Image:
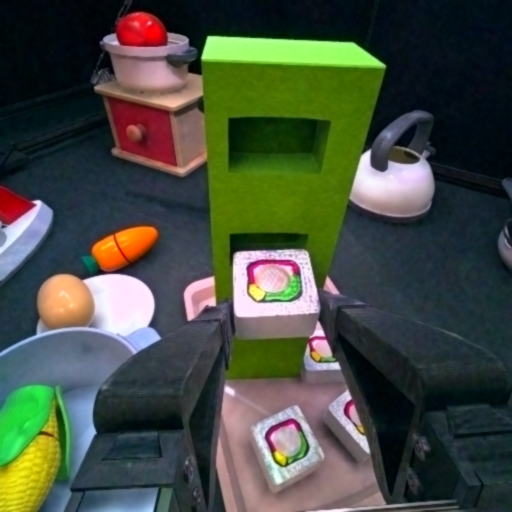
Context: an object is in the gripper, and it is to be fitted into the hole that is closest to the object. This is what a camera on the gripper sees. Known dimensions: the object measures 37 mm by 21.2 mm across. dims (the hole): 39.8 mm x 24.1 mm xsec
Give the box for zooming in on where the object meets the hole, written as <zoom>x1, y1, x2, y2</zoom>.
<zoom>200, 180, 380, 360</zoom>
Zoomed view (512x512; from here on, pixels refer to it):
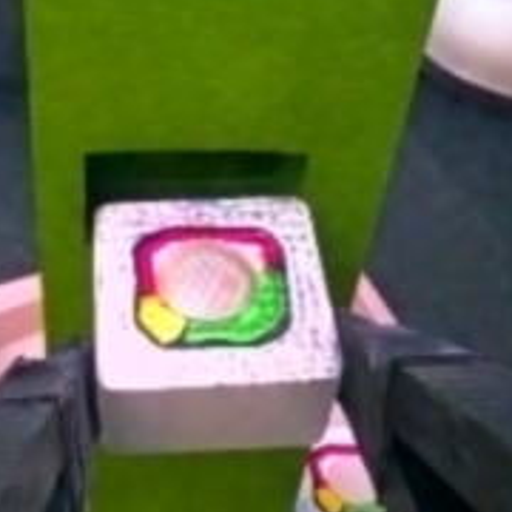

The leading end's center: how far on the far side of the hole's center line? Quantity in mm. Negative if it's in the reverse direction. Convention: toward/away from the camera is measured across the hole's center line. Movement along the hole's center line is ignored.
+3.3

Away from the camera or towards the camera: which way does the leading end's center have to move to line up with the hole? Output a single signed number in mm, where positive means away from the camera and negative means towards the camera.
-3.3

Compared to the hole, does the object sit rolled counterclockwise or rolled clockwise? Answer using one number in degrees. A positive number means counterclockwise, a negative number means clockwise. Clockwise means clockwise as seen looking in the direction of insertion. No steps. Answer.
+2

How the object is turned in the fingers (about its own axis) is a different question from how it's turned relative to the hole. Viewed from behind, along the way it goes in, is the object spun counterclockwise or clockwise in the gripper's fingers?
clockwise

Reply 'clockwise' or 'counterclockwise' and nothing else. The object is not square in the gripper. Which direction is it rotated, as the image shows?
clockwise

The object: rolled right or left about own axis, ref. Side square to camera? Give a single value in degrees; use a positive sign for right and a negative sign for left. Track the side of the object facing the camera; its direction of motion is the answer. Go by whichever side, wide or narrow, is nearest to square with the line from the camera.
+7

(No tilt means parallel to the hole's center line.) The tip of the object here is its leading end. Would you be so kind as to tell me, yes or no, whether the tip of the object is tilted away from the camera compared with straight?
No

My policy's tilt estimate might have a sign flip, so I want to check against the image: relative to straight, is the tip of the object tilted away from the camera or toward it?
The tip is tilted toward the camera.
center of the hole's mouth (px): x=192, y=201
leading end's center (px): x=198, y=236
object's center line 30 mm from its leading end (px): x=214, y=378
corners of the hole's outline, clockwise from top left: x=83, y=150, x=309, y=150, x=290, y=247, x=84, y=248
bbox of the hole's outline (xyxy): [83, 150, 309, 248]
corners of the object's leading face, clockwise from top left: x=96, y=202, x=303, y=195, x=290, y=267, x=100, y=275
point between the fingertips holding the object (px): x=210, y=336
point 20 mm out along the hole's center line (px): x=202, y=280
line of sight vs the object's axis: 49 deg
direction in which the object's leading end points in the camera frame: [-0.06, -0.74, 0.67]
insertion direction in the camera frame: [-0.06, -0.68, 0.73]
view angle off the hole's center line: 42 deg
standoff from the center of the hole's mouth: 6.1 mm
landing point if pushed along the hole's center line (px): x=195, y=214
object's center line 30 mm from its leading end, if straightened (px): x=214, y=369
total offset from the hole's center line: 3.3 mm
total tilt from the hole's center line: 5 deg
